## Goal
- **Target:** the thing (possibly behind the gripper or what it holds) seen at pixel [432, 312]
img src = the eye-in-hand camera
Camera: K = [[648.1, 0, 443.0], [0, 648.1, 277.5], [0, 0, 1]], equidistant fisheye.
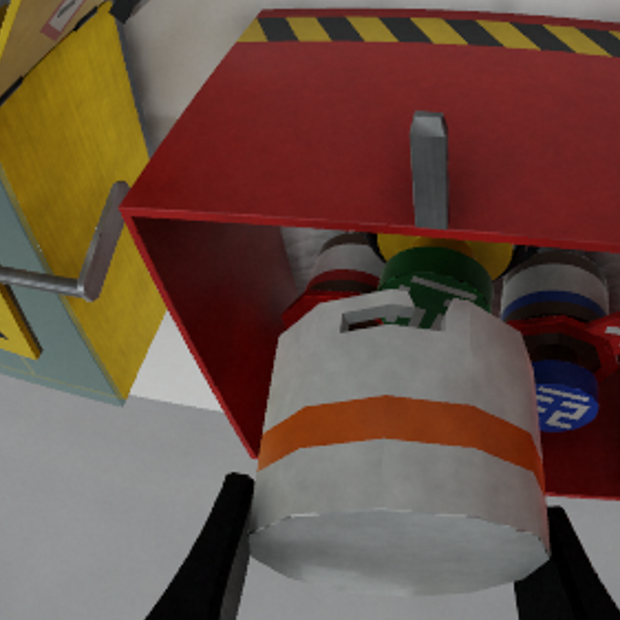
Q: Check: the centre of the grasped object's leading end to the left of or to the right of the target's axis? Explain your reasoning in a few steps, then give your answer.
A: Leading end at (403, 372), target at (432, 312)
Gap along the axis ≈ 26.0 mm
Pushed straight on, it lands at (419, 292)
Its miss has a component of 16.2 px to the left
Scale that way ≈ 3.63 px/mm
Offset = 16.2 / 3.63 = 4.5 mm
Final answer: Left

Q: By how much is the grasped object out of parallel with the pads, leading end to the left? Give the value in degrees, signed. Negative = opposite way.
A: 0

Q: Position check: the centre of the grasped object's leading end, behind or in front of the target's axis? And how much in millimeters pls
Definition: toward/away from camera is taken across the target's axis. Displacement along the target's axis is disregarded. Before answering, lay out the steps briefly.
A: Leading end at (403, 372), target at (432, 312)
Gap along the axis ≈ 26.0 mm
Pushed straight on, it lands at (419, 292)
Its miss has a component of 17.0 px toward the viewer
Scale that way ≈ 2.27 px/mm
Offset = 17.0 / 2.27 = 7.5 mm
Final answer: 7.5 mm in front
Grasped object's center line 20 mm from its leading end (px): (400, 445)
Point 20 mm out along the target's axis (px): (421, 371)
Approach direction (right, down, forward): [0.13, -0.74, 0.66]
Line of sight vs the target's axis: 52 deg
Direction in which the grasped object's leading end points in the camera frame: [-0.01, -0.75, 0.66]
